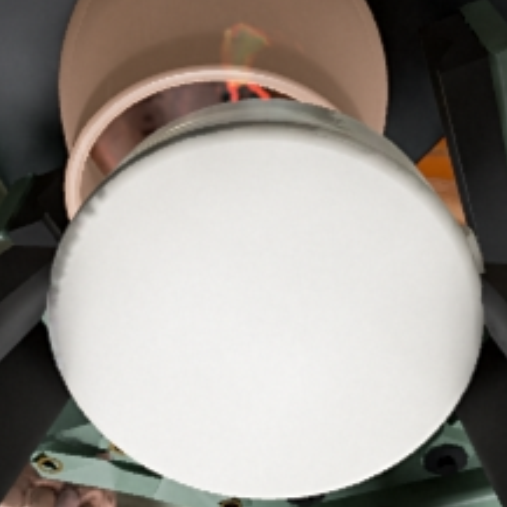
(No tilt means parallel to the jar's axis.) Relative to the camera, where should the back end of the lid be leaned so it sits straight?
Away from the camera
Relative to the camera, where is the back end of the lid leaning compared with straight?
Toward the camera
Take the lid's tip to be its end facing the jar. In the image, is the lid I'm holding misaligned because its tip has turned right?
Yes
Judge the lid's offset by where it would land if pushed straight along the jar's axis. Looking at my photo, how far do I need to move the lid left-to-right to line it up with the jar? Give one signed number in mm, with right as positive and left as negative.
-7 mm
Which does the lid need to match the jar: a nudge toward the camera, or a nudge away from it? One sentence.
It needs a nudge toward the camera.
